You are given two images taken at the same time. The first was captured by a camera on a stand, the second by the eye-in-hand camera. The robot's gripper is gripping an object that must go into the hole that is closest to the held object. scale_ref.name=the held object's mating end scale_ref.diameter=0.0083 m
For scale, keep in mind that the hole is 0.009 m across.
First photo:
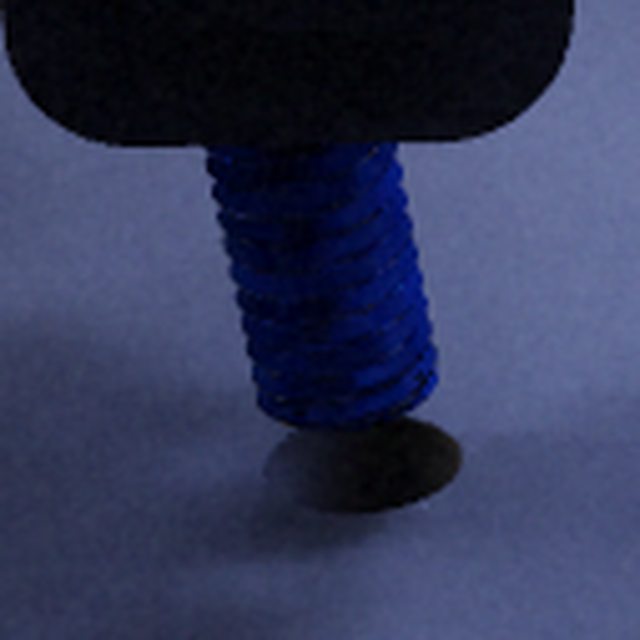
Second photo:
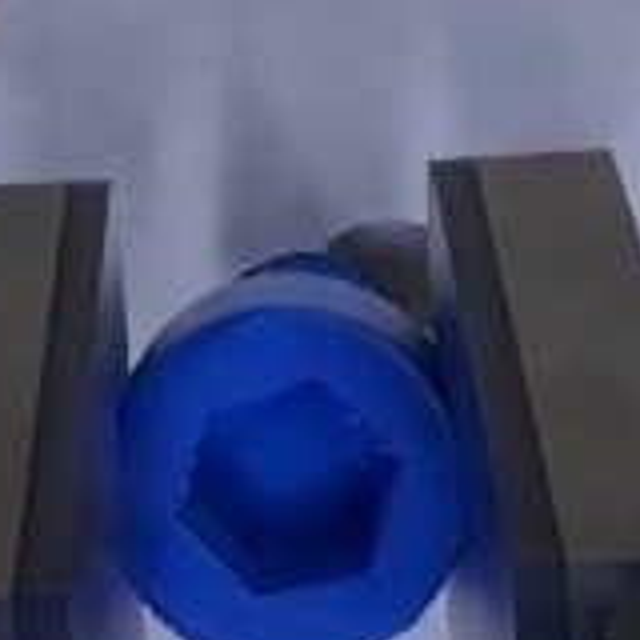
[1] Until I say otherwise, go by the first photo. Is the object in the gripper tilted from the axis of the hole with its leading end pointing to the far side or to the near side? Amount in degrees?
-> Far side, 0.3 degrees
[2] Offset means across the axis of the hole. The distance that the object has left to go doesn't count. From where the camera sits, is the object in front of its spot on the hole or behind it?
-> in front
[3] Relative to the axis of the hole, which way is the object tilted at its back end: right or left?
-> Left
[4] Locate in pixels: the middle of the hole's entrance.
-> x=362, y=460
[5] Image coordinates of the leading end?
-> x=350, y=391
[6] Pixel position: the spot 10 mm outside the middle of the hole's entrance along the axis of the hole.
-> x=348, y=266
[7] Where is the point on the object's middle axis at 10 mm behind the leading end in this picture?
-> x=309, y=191
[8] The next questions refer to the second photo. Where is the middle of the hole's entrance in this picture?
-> x=393, y=324
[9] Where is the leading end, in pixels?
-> x=305, y=349
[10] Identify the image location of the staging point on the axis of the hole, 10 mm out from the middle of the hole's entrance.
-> x=391, y=394
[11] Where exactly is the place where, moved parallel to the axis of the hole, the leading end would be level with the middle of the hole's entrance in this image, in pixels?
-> x=309, y=311
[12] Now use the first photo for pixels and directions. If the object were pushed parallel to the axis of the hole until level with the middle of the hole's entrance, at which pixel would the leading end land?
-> x=358, y=500
